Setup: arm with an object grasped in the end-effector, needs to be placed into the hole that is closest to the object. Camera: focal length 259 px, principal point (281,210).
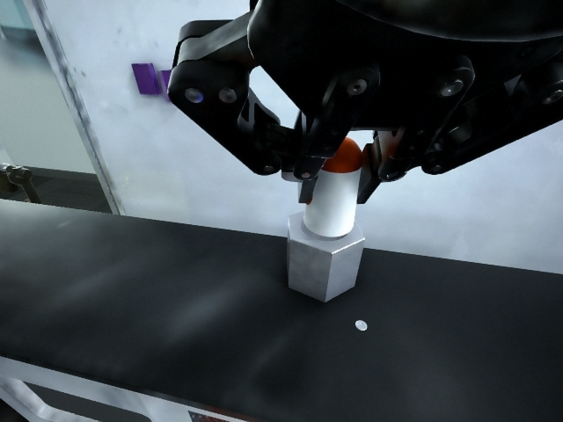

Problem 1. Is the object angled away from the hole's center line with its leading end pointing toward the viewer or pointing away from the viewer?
away
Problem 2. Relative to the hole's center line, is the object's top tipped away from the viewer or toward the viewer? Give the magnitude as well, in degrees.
toward, 4°
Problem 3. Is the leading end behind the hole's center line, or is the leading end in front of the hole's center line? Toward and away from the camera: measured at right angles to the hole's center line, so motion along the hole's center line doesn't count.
in front
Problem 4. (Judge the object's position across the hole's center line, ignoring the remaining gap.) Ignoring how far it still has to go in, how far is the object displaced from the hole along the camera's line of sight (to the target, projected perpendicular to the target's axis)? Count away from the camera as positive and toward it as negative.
-5.9 mm
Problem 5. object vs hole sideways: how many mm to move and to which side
2.1 mm, left
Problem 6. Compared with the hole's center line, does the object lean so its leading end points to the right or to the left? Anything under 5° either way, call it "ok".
ok
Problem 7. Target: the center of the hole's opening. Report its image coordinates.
(324,226)
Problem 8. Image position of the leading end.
(328,221)
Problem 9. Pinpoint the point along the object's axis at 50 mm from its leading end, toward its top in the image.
(337,152)
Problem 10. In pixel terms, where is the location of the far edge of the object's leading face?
(329,207)
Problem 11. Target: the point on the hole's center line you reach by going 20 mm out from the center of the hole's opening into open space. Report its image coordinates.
(327,202)
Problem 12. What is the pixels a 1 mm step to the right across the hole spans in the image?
1.4
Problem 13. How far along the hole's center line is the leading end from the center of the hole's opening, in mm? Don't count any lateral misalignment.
8.3 mm
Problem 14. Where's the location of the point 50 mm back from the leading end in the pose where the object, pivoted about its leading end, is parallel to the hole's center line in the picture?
(337,150)
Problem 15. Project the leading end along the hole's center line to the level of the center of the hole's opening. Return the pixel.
(326,231)
